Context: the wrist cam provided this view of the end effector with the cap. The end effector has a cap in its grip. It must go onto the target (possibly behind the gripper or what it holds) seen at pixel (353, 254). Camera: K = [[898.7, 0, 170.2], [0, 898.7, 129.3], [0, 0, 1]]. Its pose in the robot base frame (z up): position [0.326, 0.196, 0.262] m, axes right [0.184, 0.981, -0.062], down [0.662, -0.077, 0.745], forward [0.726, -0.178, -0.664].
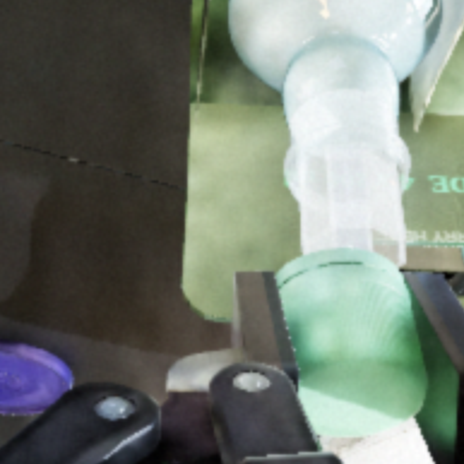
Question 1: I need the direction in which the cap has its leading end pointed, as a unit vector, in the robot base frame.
[0.11, -0.08, -0.99]

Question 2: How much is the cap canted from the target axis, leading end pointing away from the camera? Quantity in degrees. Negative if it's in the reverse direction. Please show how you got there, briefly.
If it were straight, the cap would be seen about 58° from end-on
It's seen about 52° from end-on
Its tail end leans 58 - 52 = 6° closer to the camera, so its leading end points farther from the camera
So: +6

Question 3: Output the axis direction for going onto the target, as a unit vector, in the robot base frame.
[0.00, 0.00, -1.00]

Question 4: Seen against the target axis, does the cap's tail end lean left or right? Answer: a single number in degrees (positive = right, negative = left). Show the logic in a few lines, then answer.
Leading end at (335, 291)
20 mm back along its center line: (351, 386)
If it were straight, that would be at (342, 394)
The difference has a component of 9.4 px right
At about 6.06 px/mm, that's 9.4 / 6.06 = 1.6 mm
Its tail end leans asin(1.6 / 20) = 5° that way, so its leading end points left
So: +5
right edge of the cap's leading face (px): (404, 284)
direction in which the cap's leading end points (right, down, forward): [0.01, -0.66, 0.75]
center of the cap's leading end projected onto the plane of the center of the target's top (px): (332, 254)
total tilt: 8°
